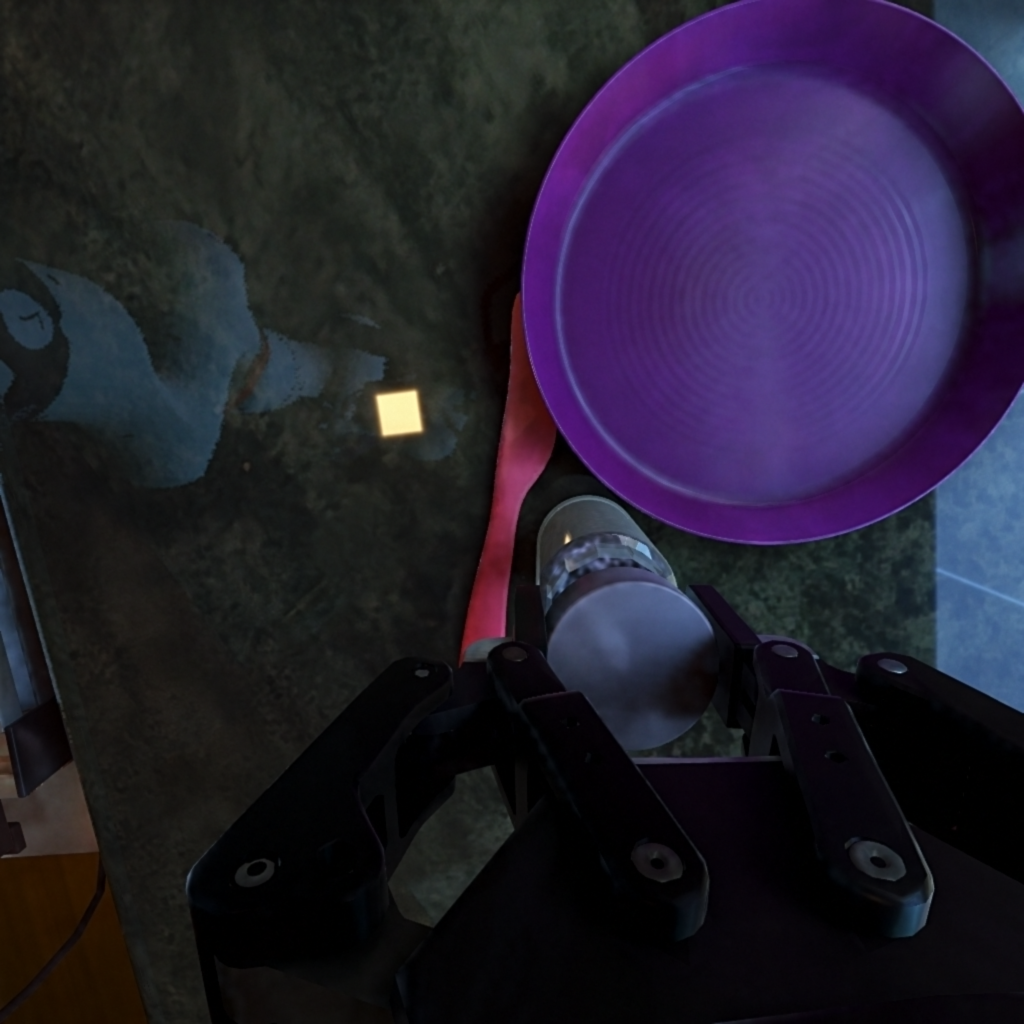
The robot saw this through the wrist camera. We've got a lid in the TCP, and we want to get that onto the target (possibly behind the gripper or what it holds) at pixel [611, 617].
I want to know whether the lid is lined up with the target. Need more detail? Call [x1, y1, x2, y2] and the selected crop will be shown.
[460, 480, 740, 760]
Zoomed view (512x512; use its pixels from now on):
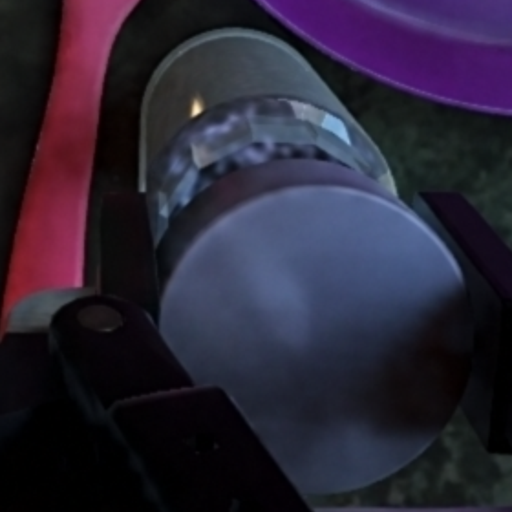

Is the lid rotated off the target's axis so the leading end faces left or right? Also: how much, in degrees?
Left, 4°
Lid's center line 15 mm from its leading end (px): (313, 344)
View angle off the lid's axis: 23°
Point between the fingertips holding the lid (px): (273, 249)
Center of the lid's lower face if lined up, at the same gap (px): (283, 269)

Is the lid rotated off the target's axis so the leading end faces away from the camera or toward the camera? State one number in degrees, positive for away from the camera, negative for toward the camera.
1

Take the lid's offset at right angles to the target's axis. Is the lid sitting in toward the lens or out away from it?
out

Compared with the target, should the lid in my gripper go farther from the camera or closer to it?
It should go closer to the camera.
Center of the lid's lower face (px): (292, 303)
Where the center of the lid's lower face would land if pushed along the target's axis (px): (285, 283)
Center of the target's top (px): (277, 250)
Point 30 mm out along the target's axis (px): (306, 335)
